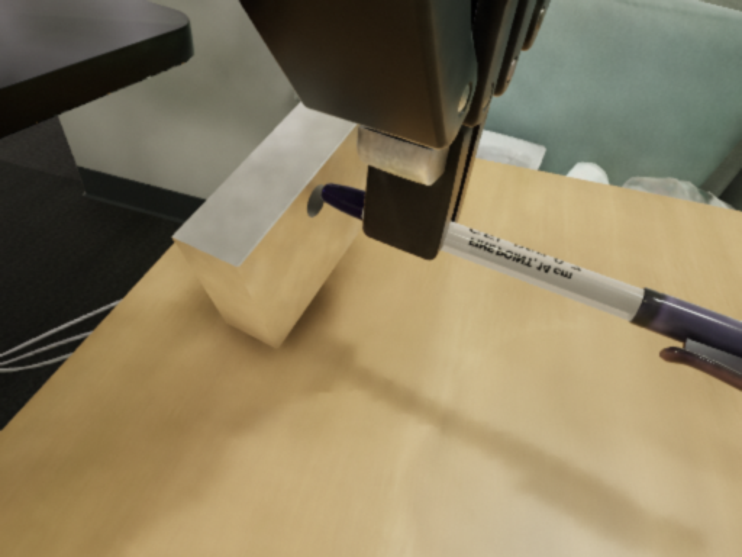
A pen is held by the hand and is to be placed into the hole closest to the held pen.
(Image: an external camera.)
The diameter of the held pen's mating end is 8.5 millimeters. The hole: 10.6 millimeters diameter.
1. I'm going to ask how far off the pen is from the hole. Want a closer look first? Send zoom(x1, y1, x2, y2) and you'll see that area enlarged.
zoom(240, 110, 390, 260)
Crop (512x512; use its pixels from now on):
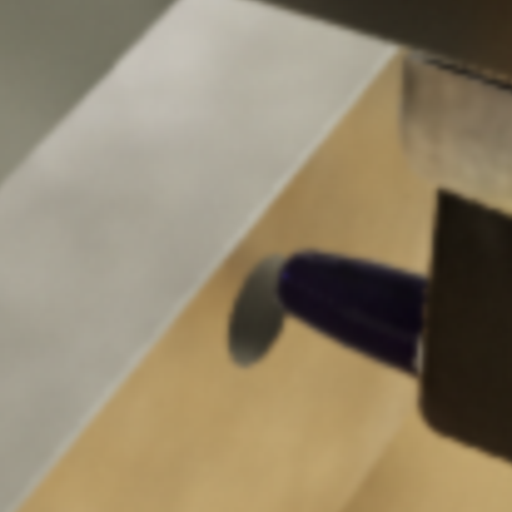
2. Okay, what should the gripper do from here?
Shift the pen 3.5 mm down in the image and 5.2 mm farther from the camera. Then guide it straight in.
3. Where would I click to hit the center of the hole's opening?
(261, 311)
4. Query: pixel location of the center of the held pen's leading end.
(285, 277)
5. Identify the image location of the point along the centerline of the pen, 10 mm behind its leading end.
(387, 314)
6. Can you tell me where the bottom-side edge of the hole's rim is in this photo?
(240, 367)
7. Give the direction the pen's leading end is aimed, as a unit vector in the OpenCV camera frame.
[-0.88, -0.37, 0.28]
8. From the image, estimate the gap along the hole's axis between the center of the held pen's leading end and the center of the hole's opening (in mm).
3.6 mm
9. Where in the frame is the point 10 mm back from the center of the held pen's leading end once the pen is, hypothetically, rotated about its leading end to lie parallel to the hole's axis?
(386, 315)
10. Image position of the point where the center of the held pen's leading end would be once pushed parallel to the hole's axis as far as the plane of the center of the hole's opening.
(249, 263)
